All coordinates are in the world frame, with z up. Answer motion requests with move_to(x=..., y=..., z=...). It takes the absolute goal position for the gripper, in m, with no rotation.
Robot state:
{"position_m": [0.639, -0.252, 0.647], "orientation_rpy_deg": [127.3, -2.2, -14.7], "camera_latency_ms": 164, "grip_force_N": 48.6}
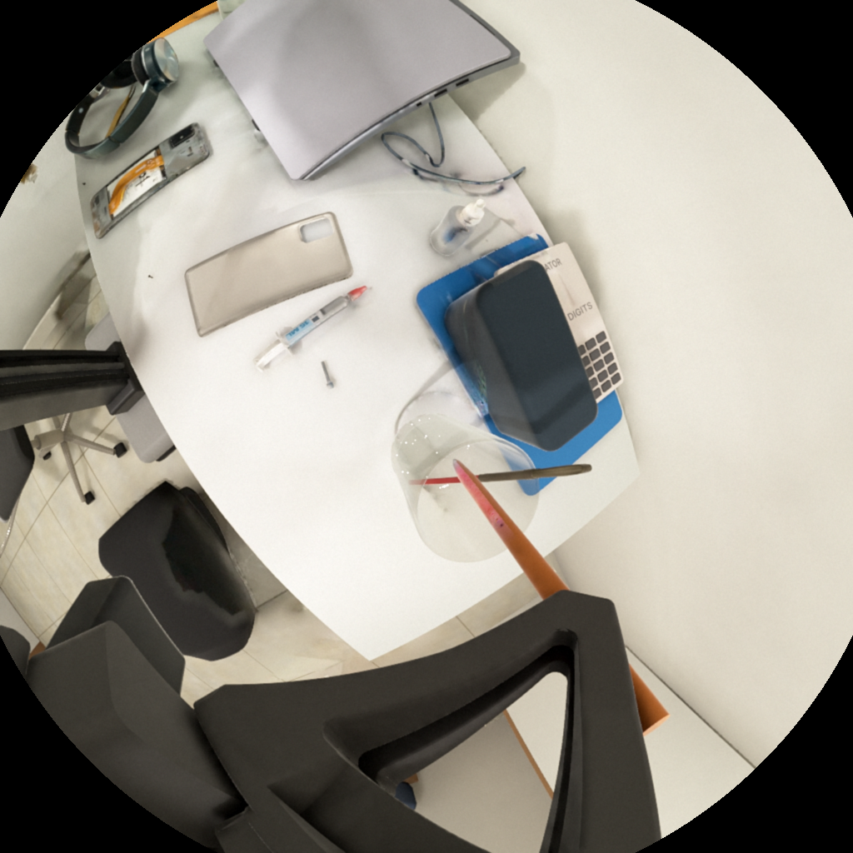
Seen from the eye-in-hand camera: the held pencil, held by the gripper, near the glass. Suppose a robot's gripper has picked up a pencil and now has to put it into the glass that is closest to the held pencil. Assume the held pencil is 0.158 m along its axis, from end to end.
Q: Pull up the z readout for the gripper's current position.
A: 0.647
